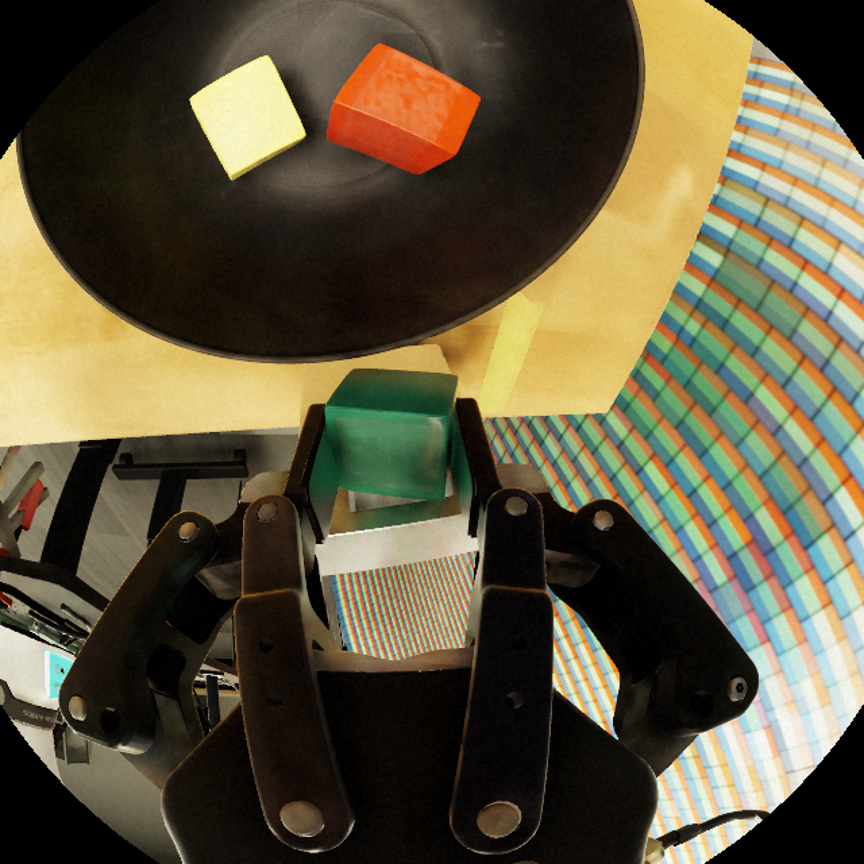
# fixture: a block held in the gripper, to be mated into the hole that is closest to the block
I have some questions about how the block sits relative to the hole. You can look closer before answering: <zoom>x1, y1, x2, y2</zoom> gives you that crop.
<zoom>320, 350, 520, 550</zoom>
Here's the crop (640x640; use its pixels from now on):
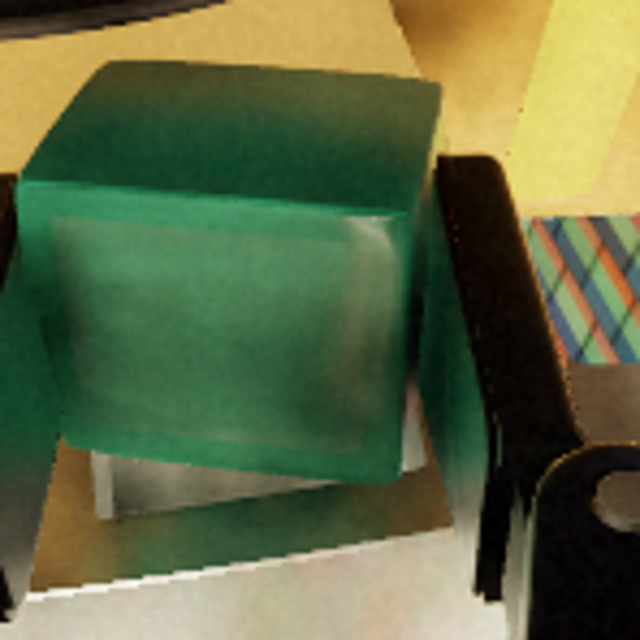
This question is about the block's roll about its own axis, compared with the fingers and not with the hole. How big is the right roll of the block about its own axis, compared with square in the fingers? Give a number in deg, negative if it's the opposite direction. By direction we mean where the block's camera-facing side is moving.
-10
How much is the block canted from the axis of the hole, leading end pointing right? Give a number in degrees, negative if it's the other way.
-1
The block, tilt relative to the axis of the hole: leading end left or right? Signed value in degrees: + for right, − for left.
-1
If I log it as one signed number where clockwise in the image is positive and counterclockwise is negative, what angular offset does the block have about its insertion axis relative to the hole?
19°
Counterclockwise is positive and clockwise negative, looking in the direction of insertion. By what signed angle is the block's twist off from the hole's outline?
-19°
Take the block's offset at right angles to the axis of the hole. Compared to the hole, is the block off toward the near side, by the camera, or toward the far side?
Toward the near side, 3.3 mm.
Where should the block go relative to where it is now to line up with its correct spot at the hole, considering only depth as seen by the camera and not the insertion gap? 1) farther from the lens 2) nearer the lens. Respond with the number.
1
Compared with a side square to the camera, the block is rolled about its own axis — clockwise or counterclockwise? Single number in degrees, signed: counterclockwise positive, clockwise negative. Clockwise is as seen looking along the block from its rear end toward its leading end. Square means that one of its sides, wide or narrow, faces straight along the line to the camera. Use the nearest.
-11
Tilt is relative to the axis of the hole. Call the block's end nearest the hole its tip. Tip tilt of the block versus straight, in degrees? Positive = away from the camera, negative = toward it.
-10°
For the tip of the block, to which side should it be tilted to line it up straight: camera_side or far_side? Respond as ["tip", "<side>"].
["tip", "far_side"]
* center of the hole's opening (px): (253, 399)
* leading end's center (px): (253, 399)
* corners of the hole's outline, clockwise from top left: (80, 336), (387, 294), (442, 465), (97, 519)
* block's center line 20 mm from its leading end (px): (249, 245)
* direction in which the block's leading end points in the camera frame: [-0.04, 0.80, 0.60]
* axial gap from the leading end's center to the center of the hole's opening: 4.4 mm
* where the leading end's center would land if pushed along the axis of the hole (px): (254, 423)
